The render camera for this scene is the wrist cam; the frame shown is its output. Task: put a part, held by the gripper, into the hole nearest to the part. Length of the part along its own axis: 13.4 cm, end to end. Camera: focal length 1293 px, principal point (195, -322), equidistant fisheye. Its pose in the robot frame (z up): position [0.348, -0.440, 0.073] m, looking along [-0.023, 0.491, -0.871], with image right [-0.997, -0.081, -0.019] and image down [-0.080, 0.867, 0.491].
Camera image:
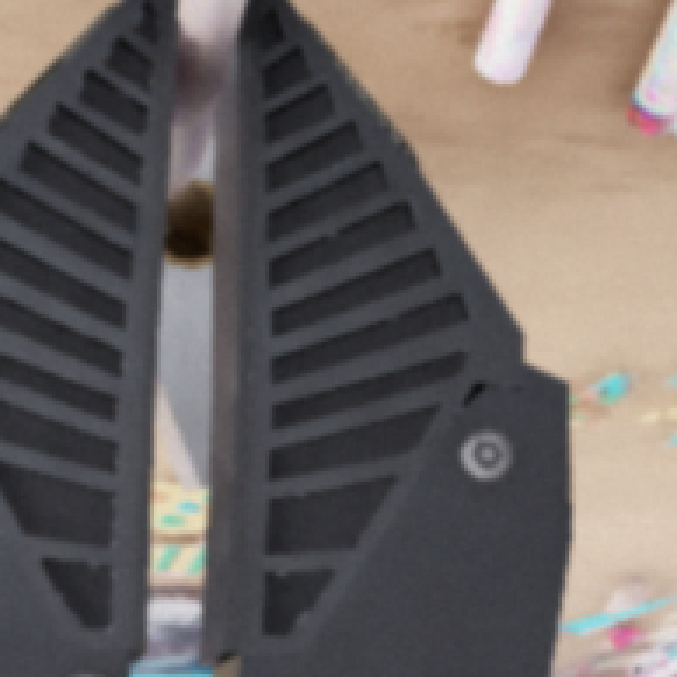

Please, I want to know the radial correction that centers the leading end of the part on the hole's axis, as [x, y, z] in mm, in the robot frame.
[-3.2, 1.4, 3.2]
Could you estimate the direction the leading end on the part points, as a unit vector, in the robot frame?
[0.00, 0.92, -0.40]
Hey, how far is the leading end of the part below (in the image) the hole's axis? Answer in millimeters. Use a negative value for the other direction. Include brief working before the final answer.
Leading end at (171, 192), hole at (190, 222)
Gap along the axis ≈ 4.1 mm
Pushed straight in, it lands at (170, 199)
Its miss has a component of 22.9 px up in the image
Scale that way ≈ 6.29 px/mm
Offset = 22.9 / 6.29 = 3.6 mm
Answer: -3.6
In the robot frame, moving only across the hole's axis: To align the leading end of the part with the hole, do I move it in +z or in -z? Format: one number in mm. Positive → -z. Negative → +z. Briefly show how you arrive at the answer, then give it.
Move right ≈ 3.0 mm, along [-1.00, -0.02, -0.05]
Move down in the image ≈ 3.6 mm, along [-0.05, 0.40, 0.91]
z: 3.0 × -0.05 + 3.6 × 0.91 = 3.1 mm
Answer: -3.1
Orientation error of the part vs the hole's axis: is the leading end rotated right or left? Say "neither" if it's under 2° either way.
neither
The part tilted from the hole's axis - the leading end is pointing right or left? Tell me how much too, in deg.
0°
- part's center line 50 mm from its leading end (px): (194, 87)
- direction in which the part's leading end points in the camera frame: [-0.07, 0.60, 0.80]
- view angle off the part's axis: 14°
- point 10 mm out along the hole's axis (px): (194, 207)
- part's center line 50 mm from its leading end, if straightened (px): (193, 87)
